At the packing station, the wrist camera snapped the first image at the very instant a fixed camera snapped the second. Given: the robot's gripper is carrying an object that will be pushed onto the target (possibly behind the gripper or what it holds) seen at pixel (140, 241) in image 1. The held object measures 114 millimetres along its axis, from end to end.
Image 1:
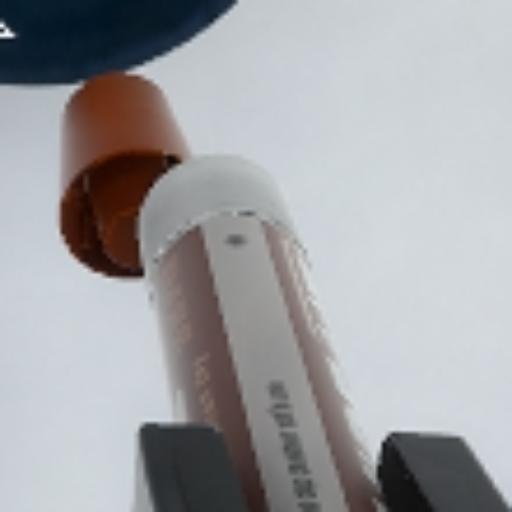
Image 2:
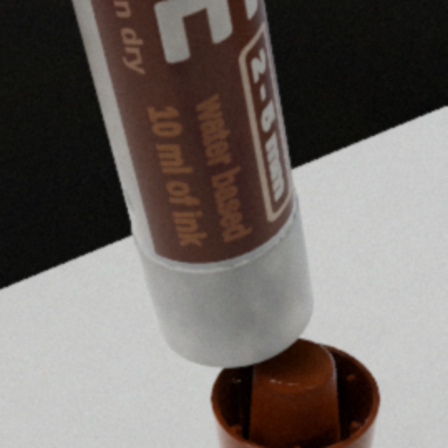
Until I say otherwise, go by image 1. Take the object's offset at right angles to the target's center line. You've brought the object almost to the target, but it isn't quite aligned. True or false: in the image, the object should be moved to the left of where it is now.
True

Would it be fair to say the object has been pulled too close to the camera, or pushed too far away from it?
pulled

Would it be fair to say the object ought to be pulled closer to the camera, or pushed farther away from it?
pushed

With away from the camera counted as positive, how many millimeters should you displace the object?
1.5 mm

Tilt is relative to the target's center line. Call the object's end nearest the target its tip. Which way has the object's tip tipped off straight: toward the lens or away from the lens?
Away from the lens, by 8.2°.

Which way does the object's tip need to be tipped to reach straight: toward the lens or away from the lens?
Toward the lens, by 8.2°.
